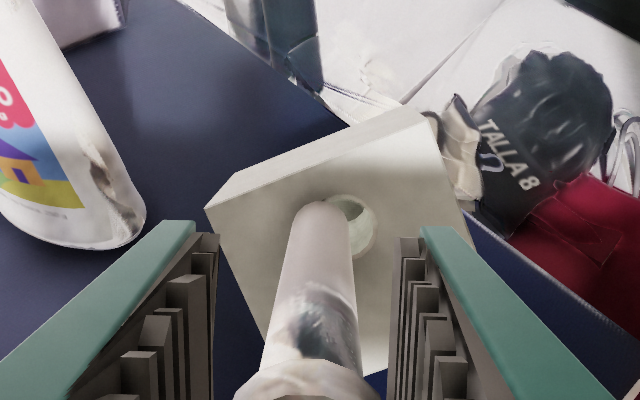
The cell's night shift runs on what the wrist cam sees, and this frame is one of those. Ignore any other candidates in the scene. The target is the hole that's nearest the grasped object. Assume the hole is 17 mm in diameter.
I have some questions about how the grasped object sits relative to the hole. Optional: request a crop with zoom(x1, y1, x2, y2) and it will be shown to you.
zoom(240, 130, 420, 310)
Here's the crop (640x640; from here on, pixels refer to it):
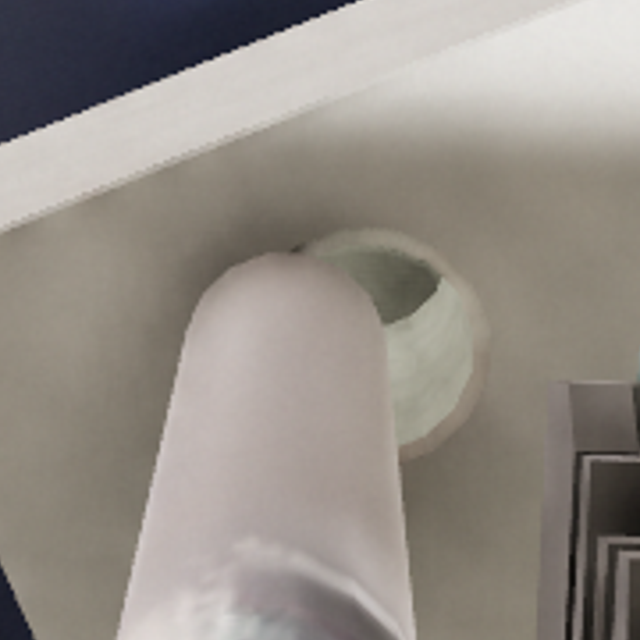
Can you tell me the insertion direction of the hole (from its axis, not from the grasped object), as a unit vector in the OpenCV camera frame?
[0.03, -0.22, 0.97]
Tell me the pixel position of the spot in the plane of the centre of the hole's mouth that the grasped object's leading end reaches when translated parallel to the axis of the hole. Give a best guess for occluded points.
[286, 345]
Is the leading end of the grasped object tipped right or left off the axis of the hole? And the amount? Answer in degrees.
Left, 1°
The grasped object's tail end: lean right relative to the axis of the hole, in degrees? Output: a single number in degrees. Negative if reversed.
1
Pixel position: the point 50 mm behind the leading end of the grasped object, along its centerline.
[271, 588]
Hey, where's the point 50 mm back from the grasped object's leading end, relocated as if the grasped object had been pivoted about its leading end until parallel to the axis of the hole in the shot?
[263, 582]
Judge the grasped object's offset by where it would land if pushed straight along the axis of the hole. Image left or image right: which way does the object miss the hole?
Image left
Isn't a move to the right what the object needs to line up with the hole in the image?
Yes
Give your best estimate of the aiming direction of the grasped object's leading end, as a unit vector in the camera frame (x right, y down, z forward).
[0.02, -0.23, 0.97]
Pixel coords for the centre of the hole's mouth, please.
[365, 349]
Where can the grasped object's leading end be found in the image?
[286, 350]
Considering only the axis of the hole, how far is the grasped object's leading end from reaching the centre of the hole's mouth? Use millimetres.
1 mm
